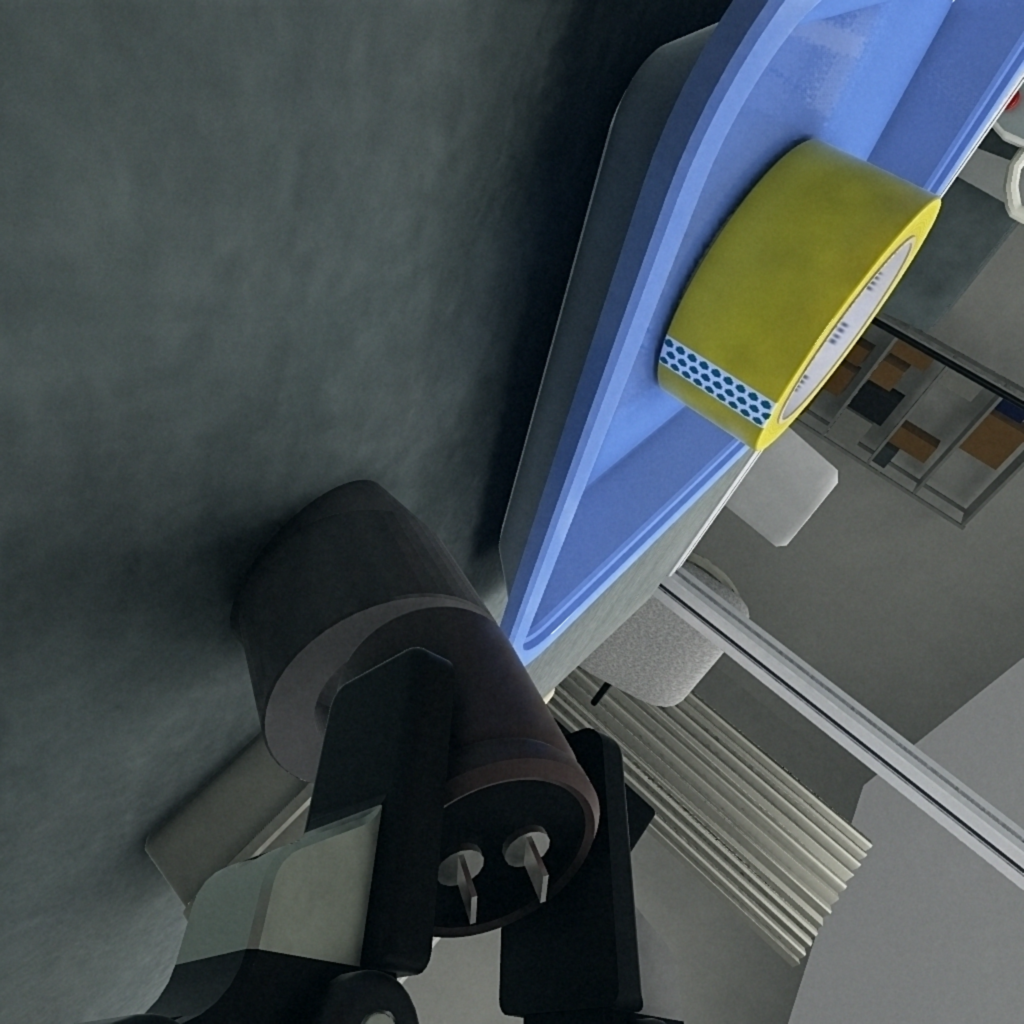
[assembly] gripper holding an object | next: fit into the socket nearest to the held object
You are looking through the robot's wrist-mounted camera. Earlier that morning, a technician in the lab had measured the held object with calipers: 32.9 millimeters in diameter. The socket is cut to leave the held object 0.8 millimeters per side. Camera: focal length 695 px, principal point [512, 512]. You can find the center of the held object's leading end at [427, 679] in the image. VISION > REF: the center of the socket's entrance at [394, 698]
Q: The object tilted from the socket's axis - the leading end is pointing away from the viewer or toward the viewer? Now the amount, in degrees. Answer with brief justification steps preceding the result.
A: Leading end at [427, 679]
30 mm back along its center line: [475, 808]
If it were straight, that would be at [494, 814]
The difference has a component of 13.5 px toward the viewer
At about 3.67 px/mm, that's 13.5 / 3.67 = 3.7 mm
Its rear end leans asin(3.7 / 30) = 7° that way, so its leading end points away from the viewer
=> away, 7°

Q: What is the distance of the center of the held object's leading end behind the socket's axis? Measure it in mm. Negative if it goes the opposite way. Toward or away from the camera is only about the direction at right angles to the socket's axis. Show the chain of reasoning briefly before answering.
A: Leading end at [427, 679], socket at [394, 698]
Gap along the axis ≈ 17.6 mm
Pushed straight in, it lands at [398, 620]
Its miss has a component of 68.0 px toward the viewer
Scale that way ≈ 3.33 px/mm
Offset = 68.0 / 3.33 = 20.4 mm
=> -20.4
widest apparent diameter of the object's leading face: 183 px
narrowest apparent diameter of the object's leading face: 137 px
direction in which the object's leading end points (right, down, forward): [-0.34, -0.43, 0.84]
